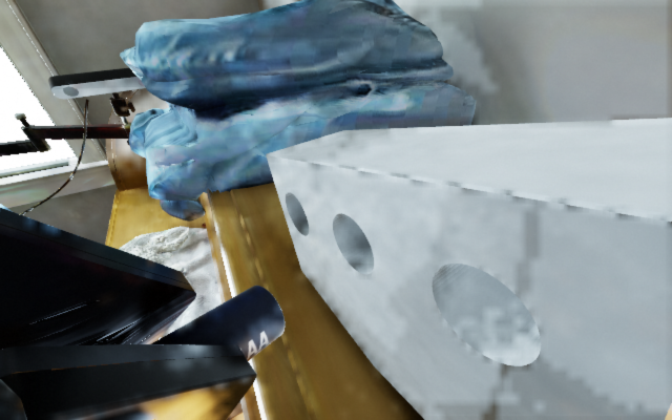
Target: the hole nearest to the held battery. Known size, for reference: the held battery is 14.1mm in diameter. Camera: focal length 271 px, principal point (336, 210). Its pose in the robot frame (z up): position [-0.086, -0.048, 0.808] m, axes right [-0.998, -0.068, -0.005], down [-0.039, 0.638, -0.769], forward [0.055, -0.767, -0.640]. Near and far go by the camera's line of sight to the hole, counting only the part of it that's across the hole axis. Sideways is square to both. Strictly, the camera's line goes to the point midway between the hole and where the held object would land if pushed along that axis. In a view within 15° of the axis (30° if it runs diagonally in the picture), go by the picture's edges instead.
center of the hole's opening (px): (351, 244)
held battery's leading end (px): (267, 309)
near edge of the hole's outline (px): (365, 235)
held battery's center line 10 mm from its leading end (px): (232, 333)
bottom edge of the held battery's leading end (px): (281, 334)
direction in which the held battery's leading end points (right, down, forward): [0.62, -0.27, 0.73]
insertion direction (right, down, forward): [0.82, -0.37, 0.44]
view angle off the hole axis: 64.1°
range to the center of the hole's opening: 8.2 cm
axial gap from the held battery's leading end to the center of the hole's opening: 29.0 mm
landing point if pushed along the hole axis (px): (356, 258)

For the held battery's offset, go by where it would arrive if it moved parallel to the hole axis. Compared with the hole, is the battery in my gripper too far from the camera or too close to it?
It's too far from the camera.

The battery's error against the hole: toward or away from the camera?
Away

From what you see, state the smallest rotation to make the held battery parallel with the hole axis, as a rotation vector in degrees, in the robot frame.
[-10, 12, -14]

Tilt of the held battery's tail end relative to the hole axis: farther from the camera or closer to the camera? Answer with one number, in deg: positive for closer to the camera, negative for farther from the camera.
+20.7

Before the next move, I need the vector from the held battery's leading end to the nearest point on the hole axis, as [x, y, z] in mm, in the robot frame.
[1.6, -2.0, 4.0]

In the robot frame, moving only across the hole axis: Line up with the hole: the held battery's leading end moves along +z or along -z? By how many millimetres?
4.0 mm +z
